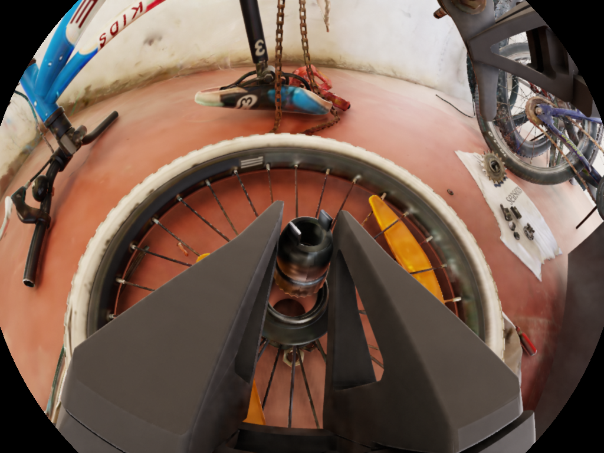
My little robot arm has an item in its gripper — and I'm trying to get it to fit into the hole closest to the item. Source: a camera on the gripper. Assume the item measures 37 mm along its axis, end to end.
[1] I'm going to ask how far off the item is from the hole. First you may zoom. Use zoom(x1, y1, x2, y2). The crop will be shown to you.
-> zoom(210, 210, 370, 370)
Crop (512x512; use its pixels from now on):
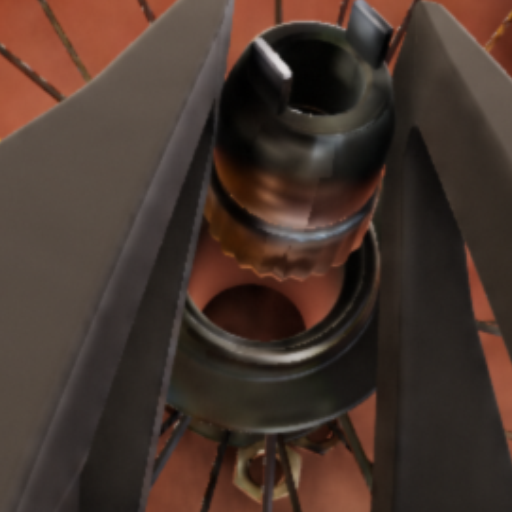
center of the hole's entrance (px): x=266, y=250
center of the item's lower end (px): x=284, y=214
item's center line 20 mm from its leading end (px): x=303, y=131
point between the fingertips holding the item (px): x=319, y=25
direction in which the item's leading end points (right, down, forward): [-0.13, 0.69, 0.72]
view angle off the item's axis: 31 degrees
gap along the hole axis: 17 mm
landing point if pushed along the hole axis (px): x=276, y=252
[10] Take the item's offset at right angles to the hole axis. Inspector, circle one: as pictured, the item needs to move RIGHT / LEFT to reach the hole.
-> Left
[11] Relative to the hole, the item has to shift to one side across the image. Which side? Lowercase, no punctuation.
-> left
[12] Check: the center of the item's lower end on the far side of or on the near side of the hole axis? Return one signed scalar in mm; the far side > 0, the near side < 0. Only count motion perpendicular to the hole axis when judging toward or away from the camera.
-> 0
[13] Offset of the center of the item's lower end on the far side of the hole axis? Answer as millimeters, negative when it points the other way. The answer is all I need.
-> 0
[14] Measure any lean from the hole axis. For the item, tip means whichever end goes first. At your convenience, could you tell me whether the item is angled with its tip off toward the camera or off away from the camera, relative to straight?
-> Toward
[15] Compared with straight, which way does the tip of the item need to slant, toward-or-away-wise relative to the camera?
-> Away from the camera
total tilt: 8 degrees
